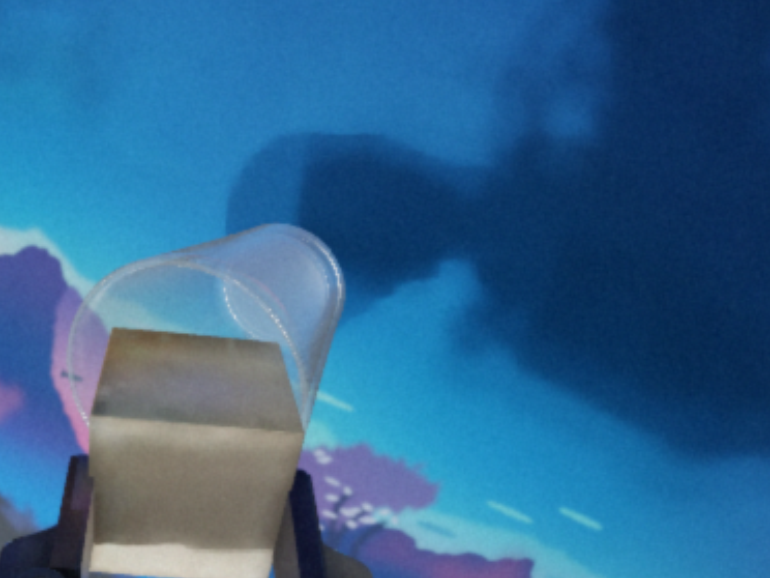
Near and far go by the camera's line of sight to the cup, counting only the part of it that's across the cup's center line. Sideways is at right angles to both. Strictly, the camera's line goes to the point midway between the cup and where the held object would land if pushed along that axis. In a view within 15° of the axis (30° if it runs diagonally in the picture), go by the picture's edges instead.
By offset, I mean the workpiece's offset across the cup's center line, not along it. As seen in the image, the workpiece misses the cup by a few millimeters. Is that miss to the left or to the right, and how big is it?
To the right, 6.2 mm

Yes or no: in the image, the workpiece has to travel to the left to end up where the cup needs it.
Yes

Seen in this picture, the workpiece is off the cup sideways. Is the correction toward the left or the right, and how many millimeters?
Toward the left, 6.2 mm

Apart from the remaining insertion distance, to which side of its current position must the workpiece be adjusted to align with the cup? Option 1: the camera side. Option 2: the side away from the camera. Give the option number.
2

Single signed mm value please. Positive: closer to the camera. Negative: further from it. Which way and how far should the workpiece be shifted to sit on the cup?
-6.9

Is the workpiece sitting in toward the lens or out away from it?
in

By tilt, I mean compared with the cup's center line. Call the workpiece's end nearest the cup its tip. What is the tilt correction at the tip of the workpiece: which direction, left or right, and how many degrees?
Right, 19.9°
